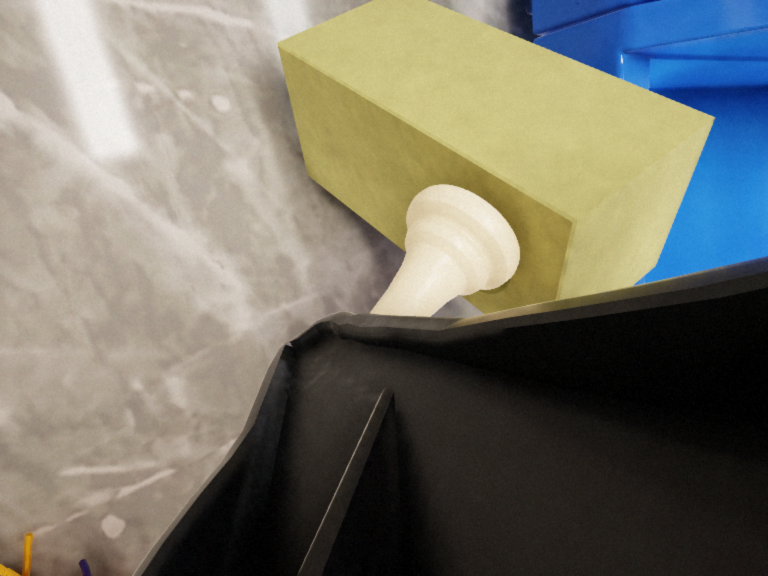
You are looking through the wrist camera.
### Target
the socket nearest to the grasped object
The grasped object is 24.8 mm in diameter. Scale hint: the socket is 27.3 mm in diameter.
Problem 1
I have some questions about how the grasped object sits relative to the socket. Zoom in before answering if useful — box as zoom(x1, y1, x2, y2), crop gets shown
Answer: zoom(330, 0, 640, 310)
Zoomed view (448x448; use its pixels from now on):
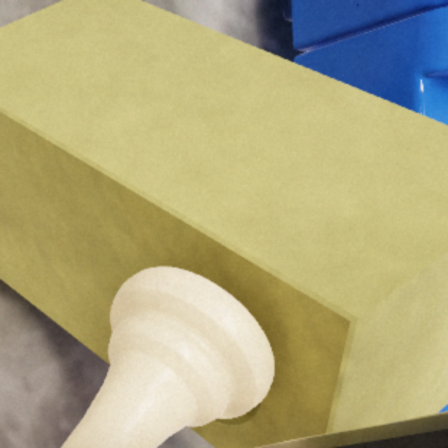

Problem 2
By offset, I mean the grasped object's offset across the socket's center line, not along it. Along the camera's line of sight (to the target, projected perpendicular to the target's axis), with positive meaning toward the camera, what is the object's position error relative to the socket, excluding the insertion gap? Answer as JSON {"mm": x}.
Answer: {"mm": 13}

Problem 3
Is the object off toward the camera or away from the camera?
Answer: toward the camera

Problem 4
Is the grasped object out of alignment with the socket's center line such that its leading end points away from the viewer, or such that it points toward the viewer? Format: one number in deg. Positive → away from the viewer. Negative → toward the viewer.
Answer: 3

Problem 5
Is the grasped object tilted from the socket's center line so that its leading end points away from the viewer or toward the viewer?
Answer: away
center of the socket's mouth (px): (195, 350)
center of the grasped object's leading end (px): (198, 334)
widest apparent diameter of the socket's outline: 175 px
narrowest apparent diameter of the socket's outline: 91 px
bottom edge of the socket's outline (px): (245, 422)
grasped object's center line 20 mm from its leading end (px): (114, 436)
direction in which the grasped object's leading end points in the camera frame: [0.60, -0.69, 0.40]
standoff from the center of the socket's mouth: 6 mm
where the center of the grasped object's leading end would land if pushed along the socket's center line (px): (229, 313)
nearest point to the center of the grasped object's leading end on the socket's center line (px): (167, 369)
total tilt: 14°
